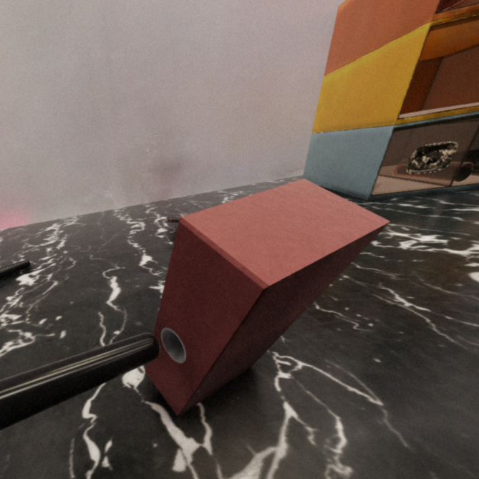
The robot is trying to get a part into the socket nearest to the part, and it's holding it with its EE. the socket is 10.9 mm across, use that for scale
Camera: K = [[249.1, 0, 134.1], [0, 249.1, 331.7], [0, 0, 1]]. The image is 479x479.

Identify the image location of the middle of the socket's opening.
[172, 345]
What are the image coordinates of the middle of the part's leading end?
[156, 343]
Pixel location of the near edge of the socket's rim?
[180, 341]
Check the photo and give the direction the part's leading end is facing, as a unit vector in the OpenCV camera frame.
[0.85, -0.30, 0.43]
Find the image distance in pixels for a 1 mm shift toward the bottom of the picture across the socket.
3.1
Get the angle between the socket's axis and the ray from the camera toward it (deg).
62
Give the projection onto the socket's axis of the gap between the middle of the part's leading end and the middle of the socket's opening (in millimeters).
4.7
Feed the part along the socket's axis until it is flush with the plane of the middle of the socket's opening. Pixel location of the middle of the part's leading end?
[168, 337]
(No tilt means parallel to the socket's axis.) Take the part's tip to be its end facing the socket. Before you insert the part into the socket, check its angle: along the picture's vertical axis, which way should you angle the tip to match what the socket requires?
Up
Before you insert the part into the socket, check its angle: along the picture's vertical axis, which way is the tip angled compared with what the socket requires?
Down
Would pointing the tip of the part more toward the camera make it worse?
No
